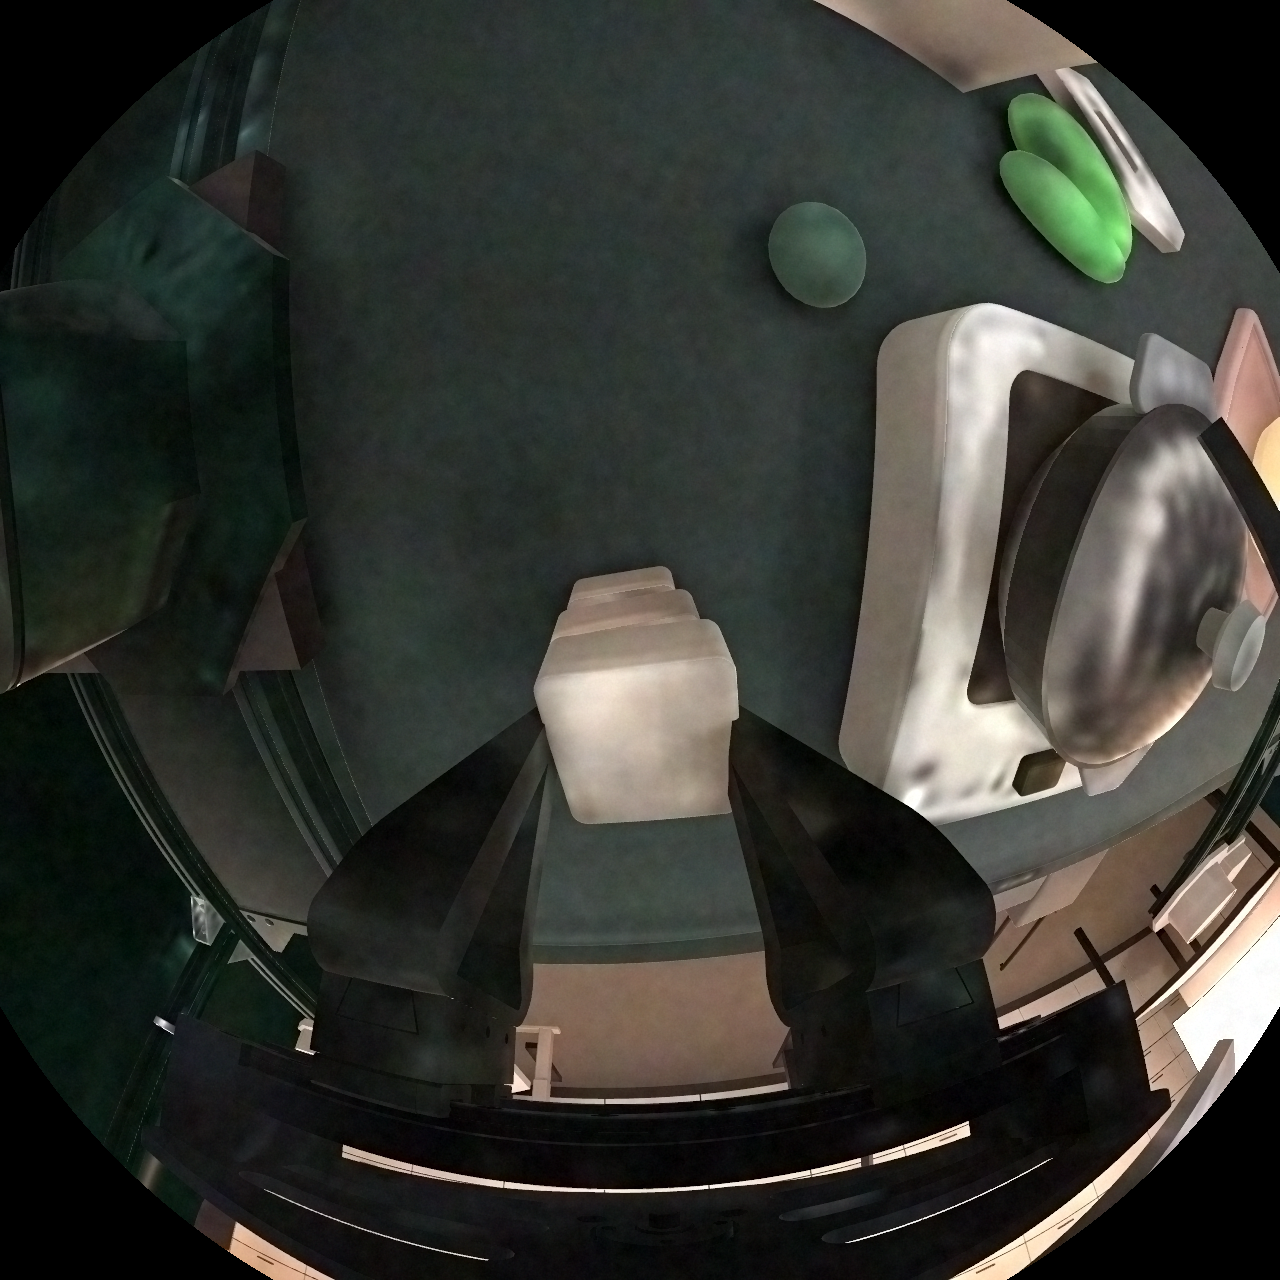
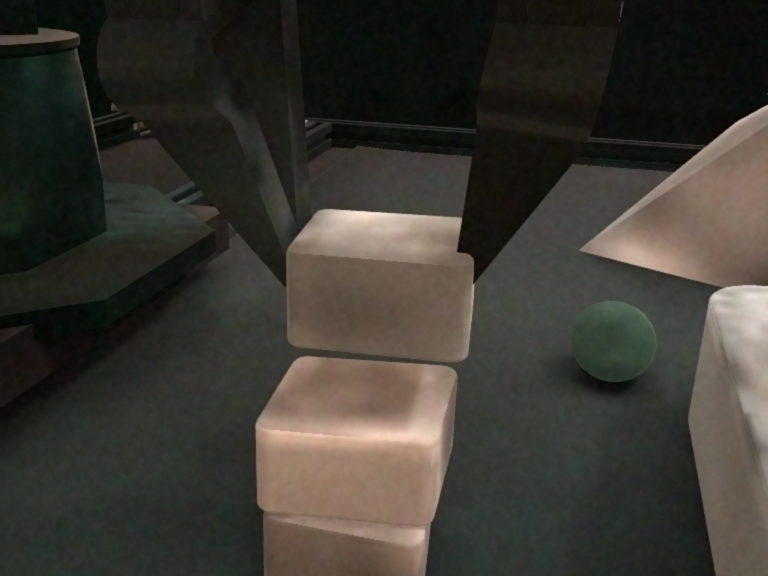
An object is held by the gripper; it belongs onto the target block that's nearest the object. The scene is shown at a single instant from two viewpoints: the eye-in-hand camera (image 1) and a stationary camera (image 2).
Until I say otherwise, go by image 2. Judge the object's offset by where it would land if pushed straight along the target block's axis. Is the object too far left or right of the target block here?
right
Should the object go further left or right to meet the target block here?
left
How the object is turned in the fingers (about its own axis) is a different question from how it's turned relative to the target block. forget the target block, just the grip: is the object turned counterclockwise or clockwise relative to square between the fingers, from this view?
counterclockwise
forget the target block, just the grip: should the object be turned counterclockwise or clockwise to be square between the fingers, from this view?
clockwise
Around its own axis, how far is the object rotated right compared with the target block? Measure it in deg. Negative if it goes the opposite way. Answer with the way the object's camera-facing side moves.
-1
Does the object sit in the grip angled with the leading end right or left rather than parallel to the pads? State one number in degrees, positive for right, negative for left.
0
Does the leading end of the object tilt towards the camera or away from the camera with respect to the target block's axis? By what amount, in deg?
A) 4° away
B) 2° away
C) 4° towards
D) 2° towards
D
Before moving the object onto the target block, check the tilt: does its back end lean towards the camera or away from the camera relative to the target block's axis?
away
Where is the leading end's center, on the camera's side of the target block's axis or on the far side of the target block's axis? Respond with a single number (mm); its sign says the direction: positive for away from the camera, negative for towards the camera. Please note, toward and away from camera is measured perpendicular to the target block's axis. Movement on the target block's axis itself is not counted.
5
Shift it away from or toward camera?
Toward
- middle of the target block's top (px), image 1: (631, 691)
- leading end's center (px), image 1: (643, 702)
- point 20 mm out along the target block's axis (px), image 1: (632, 732)
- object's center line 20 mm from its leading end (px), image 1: (645, 750)
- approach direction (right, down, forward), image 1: [-0.03, -0.42, 0.91]
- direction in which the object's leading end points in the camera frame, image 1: [-0.01, -0.39, 0.92]
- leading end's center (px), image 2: (383, 324)
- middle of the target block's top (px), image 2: (363, 391)
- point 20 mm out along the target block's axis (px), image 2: (365, 311)
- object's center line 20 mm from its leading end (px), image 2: (386, 240)
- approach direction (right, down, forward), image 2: [-0.03, 0.94, 0.34]
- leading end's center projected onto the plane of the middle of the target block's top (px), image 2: (381, 383)
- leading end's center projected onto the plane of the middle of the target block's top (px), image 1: (641, 673)
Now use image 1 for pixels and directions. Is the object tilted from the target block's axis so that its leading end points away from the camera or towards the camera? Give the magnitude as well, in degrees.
away, 2°
